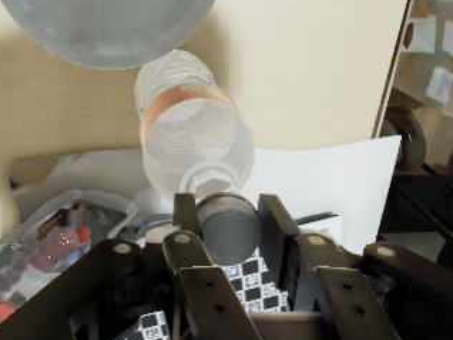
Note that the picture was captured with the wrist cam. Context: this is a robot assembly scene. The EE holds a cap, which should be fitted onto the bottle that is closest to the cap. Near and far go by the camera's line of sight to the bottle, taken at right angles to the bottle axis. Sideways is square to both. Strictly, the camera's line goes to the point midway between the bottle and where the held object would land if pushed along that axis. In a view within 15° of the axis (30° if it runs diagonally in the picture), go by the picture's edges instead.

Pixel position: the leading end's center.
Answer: (223, 225)
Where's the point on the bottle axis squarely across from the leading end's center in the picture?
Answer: (227, 234)
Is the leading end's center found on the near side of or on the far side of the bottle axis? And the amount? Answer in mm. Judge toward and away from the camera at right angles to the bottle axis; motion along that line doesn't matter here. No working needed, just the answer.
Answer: 5.0 mm to the near side
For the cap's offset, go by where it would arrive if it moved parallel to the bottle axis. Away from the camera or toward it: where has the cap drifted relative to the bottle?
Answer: Toward it
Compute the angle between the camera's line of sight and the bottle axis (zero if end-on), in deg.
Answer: 32.6
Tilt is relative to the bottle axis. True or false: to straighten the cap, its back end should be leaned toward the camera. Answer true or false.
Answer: false
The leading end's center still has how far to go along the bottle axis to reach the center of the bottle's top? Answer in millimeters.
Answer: 30.5 mm
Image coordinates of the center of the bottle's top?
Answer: (213, 197)
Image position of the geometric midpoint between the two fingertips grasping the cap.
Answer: (222, 215)
